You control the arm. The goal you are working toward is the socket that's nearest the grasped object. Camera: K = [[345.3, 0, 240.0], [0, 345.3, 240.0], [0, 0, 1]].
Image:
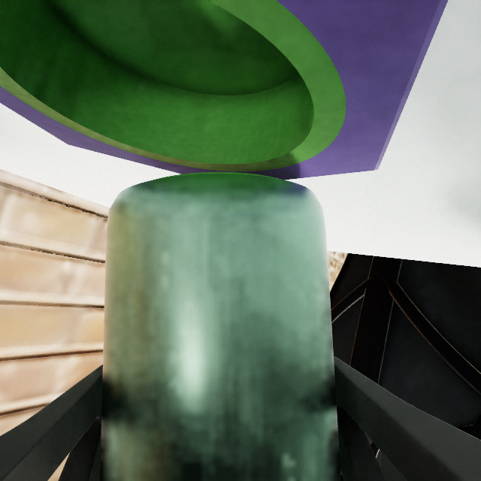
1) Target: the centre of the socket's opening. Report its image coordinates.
(160, 104)
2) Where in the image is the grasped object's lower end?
(217, 198)
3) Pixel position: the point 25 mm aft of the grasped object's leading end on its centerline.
(219, 277)
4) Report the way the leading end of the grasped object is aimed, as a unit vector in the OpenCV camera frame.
[-0.03, -0.99, 0.13]
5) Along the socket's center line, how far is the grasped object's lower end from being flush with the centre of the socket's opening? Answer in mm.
10.8 mm
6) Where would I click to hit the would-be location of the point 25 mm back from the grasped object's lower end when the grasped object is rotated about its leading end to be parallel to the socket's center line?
(202, 276)
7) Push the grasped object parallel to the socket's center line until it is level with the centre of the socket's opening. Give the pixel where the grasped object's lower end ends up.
(223, 166)
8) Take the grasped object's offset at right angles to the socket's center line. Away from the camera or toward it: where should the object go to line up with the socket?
Toward it
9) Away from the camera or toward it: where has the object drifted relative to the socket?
Away from it
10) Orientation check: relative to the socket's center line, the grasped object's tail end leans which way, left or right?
Right
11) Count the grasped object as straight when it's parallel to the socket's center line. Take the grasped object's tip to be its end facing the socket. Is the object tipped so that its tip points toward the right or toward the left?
Its tip points toward the left.
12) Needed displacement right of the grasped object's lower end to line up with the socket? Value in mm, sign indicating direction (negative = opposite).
-19.6
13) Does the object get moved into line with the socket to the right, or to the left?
left
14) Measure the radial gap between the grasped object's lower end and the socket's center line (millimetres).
36.6
